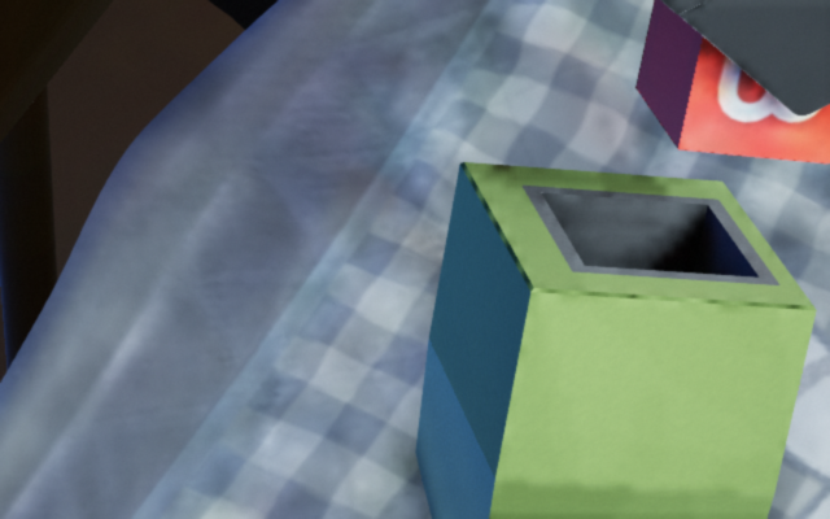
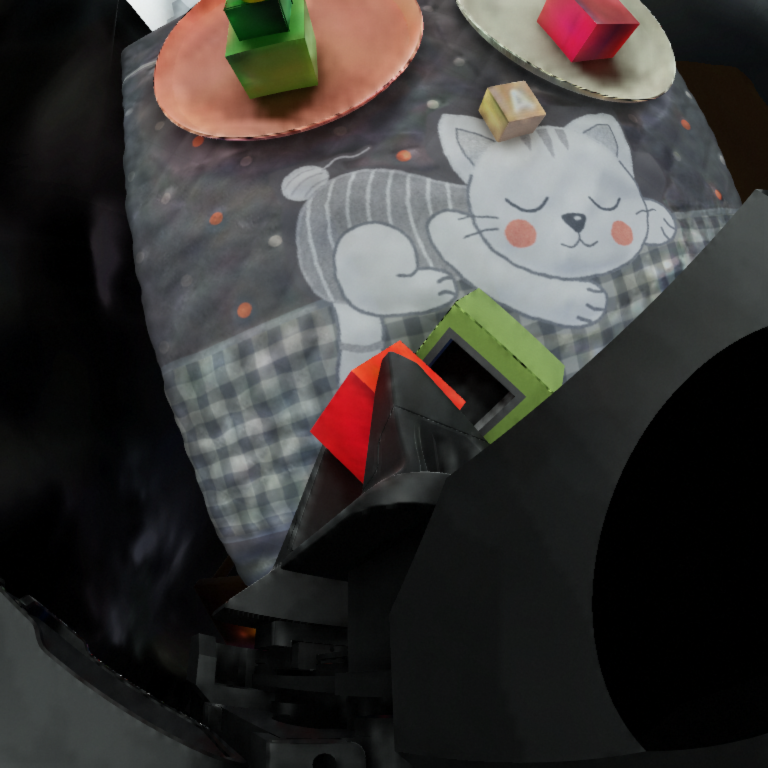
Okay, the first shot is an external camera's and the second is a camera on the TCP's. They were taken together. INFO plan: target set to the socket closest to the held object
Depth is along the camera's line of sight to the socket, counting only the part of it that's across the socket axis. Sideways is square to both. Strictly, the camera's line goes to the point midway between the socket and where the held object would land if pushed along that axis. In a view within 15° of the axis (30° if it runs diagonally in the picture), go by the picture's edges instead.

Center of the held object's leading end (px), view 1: (734, 125)
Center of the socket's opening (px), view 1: (648, 234)
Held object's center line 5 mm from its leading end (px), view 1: (740, 100)
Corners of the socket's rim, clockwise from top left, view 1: (541, 192), (707, 204), (759, 277), (584, 265)
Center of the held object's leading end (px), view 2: (408, 398)
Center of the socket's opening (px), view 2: (457, 394)
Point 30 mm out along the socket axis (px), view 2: (429, 431)
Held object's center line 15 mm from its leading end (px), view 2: (388, 416)
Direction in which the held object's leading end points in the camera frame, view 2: [0.47, -0.37, 0.80]
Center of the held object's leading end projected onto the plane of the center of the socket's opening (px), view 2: (430, 376)
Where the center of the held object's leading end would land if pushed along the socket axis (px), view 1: (711, 234)

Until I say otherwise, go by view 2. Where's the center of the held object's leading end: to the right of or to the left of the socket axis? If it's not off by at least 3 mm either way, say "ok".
Left

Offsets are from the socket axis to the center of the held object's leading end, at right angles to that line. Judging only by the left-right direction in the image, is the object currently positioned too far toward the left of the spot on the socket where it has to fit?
Yes
